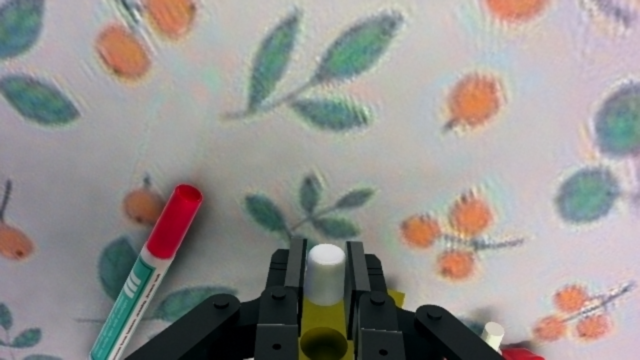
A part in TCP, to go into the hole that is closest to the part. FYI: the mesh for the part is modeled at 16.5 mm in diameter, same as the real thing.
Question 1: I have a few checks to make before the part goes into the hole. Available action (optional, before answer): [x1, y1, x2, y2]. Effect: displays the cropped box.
[220, 180, 400, 360]
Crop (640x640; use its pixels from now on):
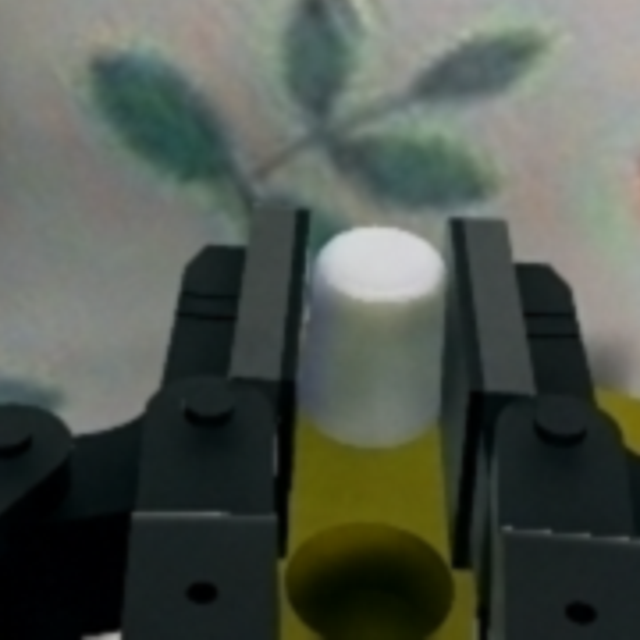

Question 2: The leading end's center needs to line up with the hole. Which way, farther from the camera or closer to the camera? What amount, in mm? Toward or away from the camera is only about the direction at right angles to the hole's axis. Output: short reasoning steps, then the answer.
Leading end at (370, 398), hole at (369, 583)
Gap along the axis ≈ 33.2 mm
Pushed straight in, it lands at (350, 606)
Its miss has a component of 24.2 px closer to the camera
Scale that way ≈ 6.05 px/mm
Offset = 24.2 / 6.05 = 4.0 mm
Answer: 4.0 mm farther

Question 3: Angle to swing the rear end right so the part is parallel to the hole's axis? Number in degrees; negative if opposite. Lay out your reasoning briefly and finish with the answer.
Leading end at (370, 398)
20 mm back along its center line: (381, 260)
If it were straight, that would be at (384, 257)
The difference has a component of 3.0 px left
At about 9.09 px/mm, that's 3.0 / 9.09 = 0.3 mm
Its rear end leans asin(0.3 / 20) = 1° that way, so its leading end points right
Answer: 1

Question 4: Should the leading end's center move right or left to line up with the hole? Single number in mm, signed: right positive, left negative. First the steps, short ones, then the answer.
Leading end at (370, 398), hole at (369, 583)
Gap along the axis ≈ 33.2 mm
Pushed straight in, it lands at (350, 606)
Its miss has a component of 17.1 px left
Scale that way ≈ 8.02 px/mm
Offset = 17.1 / 8.02 = 2.1 mm
Answer: 2.1
